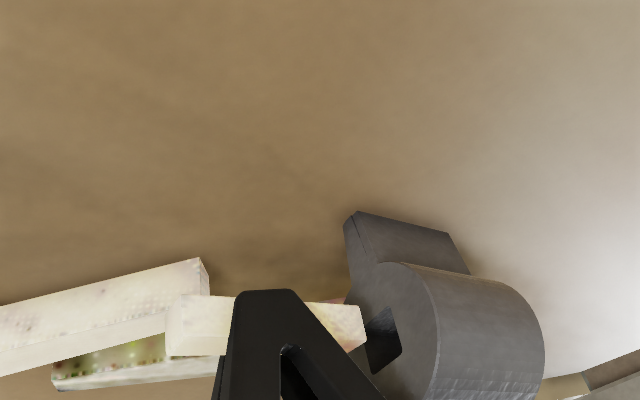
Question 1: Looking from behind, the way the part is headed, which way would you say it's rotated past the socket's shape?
Clockwise.

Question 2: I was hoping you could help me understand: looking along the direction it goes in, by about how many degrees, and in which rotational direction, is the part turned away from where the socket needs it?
4° clockwise

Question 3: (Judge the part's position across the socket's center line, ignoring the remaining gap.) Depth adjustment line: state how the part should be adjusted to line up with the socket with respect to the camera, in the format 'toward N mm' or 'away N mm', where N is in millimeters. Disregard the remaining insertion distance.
toward 2 mm

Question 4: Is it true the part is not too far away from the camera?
No

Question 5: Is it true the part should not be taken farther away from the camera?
Yes

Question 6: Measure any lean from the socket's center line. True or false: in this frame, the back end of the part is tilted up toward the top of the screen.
False

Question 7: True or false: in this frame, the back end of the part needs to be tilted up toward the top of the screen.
True

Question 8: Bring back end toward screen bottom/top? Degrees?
Toward screen top, 4°

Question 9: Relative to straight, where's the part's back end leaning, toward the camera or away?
It's leaning away from the camera.

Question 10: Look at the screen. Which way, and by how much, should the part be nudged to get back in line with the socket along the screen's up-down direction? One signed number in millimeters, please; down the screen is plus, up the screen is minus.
+2 mm

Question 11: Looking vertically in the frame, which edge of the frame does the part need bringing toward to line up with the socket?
The bottom edge

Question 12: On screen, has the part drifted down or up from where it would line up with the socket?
Up
